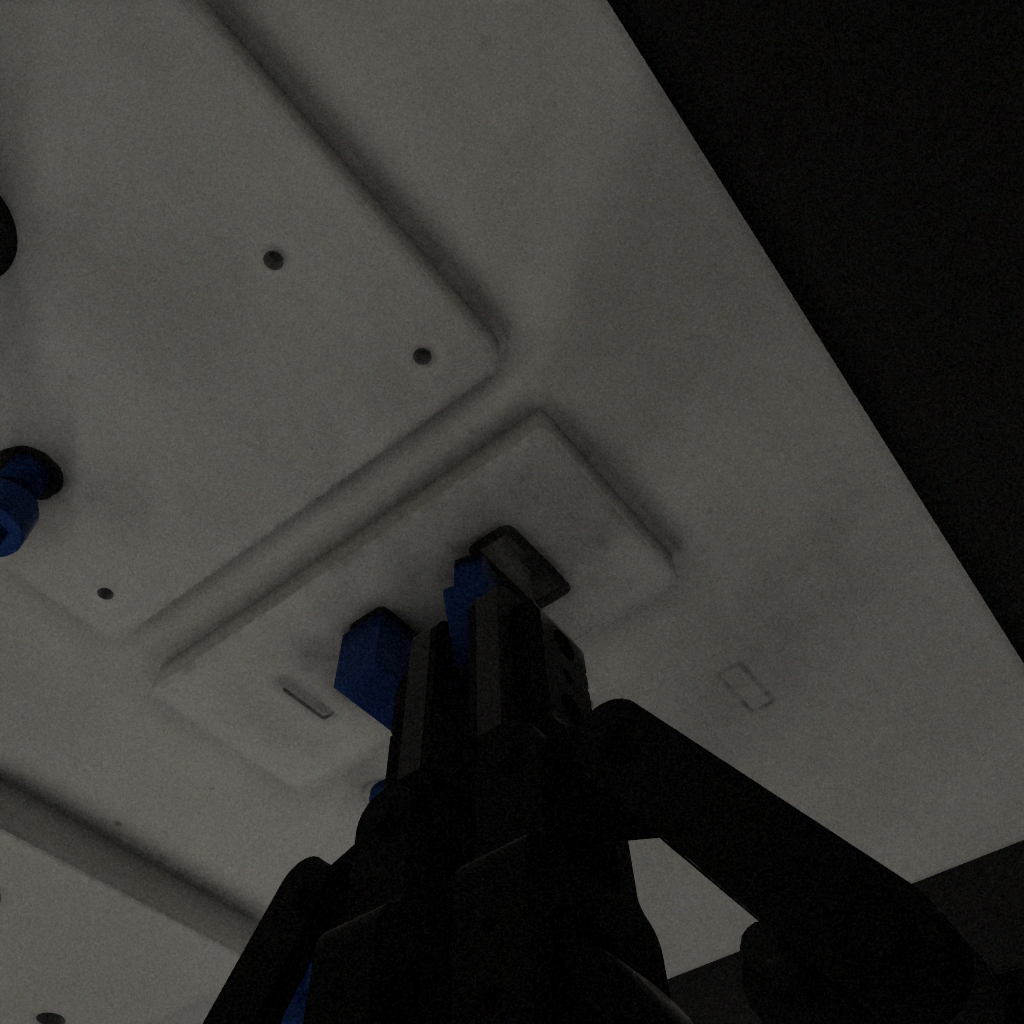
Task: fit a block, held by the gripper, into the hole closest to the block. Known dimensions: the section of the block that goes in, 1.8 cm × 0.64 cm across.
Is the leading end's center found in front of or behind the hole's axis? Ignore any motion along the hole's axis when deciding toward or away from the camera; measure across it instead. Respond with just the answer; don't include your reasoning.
Behind
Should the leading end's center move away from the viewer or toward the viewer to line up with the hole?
Toward
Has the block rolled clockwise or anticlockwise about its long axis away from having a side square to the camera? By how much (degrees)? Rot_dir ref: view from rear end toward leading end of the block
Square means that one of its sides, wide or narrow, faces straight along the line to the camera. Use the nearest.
Anticlockwise, 24°
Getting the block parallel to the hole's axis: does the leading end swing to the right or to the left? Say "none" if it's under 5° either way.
none
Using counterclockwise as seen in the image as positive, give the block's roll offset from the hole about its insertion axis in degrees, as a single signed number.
-14
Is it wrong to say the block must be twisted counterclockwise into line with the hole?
No
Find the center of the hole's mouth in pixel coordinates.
(520, 569)
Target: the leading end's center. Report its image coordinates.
(485, 584)
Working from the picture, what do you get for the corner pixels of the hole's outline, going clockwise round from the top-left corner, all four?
(478, 550), (506, 533), (561, 587), (533, 604)
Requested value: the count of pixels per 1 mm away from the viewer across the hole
3.6
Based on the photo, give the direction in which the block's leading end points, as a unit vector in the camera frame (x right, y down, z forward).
[-0.03, -0.59, 0.80]
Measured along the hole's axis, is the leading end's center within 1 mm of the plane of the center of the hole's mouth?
Yes
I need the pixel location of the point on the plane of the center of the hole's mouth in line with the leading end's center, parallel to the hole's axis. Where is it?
(485, 583)
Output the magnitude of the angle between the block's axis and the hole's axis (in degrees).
1°
